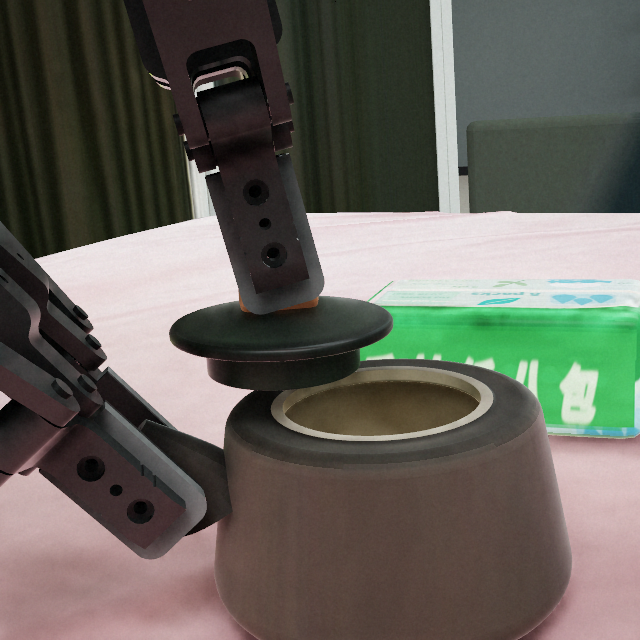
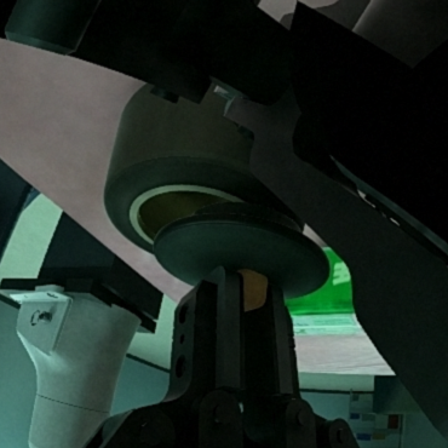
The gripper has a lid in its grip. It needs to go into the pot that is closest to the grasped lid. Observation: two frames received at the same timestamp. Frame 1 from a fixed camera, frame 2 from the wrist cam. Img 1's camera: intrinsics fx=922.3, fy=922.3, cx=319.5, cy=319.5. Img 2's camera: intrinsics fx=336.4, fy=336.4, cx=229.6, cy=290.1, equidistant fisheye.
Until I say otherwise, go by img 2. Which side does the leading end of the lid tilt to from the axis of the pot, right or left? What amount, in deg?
right, 1 deg
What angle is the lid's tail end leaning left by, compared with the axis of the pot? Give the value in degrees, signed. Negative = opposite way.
1
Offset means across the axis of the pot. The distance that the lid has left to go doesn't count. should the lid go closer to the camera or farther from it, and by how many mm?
farther from the camera, 19 mm
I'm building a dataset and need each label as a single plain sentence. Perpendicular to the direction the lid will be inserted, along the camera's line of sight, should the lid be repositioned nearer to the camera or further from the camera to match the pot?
It should be repositioned further from the camera.
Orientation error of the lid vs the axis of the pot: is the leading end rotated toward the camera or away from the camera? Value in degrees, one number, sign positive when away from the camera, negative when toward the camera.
-2
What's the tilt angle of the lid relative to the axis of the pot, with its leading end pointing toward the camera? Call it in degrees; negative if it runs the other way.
2
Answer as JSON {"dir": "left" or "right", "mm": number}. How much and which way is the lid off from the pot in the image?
{"dir": "right", "mm": 18}
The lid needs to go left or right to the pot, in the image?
Left
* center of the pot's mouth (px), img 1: (380, 399)
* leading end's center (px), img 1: (284, 366)
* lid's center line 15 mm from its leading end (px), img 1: (280, 313)
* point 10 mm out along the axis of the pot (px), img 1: (378, 364)
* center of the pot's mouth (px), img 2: (199, 230)
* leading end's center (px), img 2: (245, 236)
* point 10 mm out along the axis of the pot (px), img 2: (194, 251)
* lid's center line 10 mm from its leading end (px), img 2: (241, 261)
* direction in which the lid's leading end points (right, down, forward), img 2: [0.16, -0.93, 0.34]
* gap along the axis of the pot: 10 mm
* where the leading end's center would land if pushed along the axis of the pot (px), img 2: (248, 213)
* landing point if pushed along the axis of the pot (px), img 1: (287, 401)
